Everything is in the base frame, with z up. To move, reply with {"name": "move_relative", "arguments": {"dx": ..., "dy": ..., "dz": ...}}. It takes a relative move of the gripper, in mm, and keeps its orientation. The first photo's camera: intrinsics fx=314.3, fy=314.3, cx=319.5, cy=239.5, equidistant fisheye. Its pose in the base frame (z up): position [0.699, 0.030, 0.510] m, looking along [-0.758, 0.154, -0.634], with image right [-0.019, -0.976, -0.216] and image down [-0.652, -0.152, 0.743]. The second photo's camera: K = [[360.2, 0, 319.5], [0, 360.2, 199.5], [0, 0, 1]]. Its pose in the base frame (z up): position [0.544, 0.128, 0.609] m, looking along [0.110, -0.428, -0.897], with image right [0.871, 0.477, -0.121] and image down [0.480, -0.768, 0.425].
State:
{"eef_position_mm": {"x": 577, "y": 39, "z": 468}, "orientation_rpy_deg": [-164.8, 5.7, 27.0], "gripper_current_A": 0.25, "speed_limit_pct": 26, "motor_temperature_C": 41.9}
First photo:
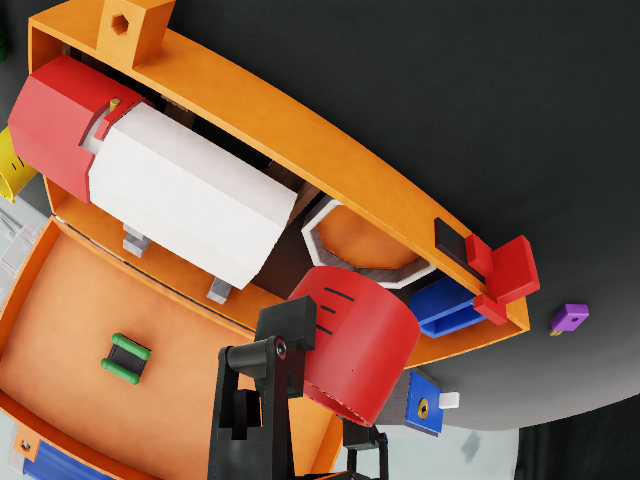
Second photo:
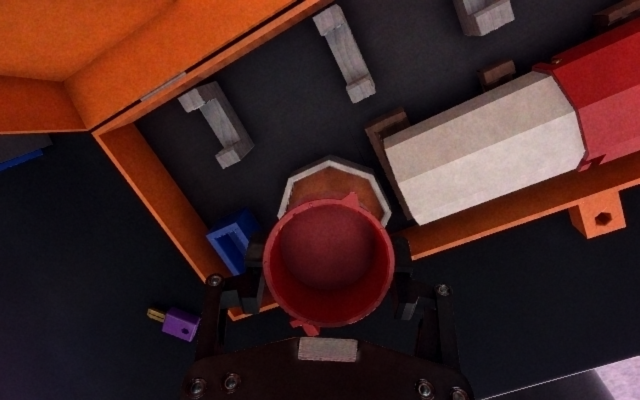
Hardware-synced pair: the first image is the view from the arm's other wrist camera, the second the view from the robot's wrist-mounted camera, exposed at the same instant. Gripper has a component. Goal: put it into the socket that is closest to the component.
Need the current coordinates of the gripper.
{"x": 577, "y": 39, "z": 468}
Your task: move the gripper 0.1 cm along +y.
{"name": "move_relative", "arguments": {"dx": 0, "dy": 1, "dz": 0}}
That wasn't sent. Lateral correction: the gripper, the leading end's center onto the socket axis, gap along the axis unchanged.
{"name": "move_relative", "arguments": {"dx": 0, "dy": 0, "dz": 0}}
